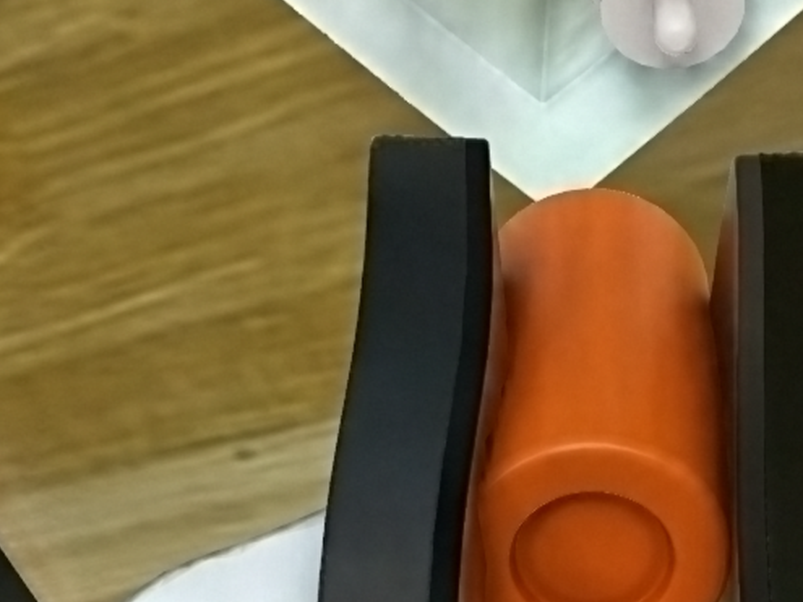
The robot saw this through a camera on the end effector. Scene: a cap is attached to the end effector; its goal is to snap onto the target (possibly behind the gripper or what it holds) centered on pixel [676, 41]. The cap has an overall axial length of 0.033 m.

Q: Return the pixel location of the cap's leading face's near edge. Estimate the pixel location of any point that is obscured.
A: [588, 186]
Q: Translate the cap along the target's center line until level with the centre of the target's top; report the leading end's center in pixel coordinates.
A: [596, 86]
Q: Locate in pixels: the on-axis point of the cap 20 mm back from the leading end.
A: [591, 440]
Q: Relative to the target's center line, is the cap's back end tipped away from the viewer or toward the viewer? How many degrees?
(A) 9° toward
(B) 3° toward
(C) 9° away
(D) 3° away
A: A
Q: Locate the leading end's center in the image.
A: [591, 294]
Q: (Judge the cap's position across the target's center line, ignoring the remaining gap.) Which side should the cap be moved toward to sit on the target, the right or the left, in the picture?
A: right
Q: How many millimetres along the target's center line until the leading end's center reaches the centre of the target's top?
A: 30.3 mm
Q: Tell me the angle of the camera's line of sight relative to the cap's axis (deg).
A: 25°
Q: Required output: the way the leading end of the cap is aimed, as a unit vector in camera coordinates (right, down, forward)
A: [0.02, -0.45, 0.89]
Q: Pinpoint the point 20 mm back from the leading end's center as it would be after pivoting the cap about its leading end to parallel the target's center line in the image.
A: [587, 484]
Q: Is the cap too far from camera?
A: Yes
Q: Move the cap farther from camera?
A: No
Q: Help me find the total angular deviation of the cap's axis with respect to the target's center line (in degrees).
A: 9°
